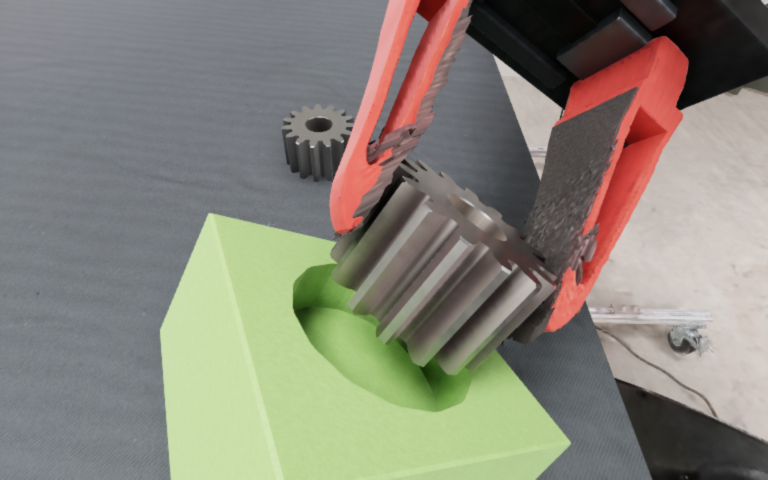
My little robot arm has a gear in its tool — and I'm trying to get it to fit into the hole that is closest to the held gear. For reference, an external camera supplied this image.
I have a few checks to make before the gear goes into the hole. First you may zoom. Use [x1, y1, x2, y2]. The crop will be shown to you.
[290, 150, 620, 480]
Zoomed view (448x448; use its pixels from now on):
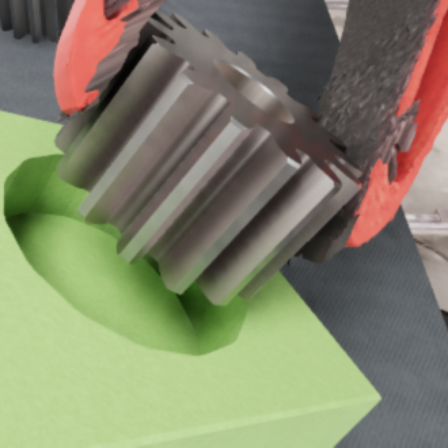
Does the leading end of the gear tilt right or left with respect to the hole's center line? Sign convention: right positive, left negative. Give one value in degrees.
-5
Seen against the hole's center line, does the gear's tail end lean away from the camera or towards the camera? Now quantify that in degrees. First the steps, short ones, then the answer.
Leading end at (159, 203)
20 mm back along its center line: (231, 116)
If it were straight, that would be at (222, 109)
The difference has a component of 0.4 px towards the camera
At about 1.58 px/mm, that's 0.4 / 1.58 = 0.3 mm
Its tail end leans asin(0.3 / 20) = 1° that way, so its leading end points away from the camera
Final answer: towards, 1°
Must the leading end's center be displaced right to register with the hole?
no
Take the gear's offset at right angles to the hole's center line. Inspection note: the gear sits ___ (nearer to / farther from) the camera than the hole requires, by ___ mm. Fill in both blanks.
Farther from, 2.3 mm
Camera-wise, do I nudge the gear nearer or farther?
nearer
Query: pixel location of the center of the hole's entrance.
(129, 239)
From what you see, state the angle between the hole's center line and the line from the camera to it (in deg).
60°
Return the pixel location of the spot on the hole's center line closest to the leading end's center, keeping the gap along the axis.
(152, 205)
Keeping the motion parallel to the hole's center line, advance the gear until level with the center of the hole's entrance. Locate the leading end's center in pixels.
(137, 236)
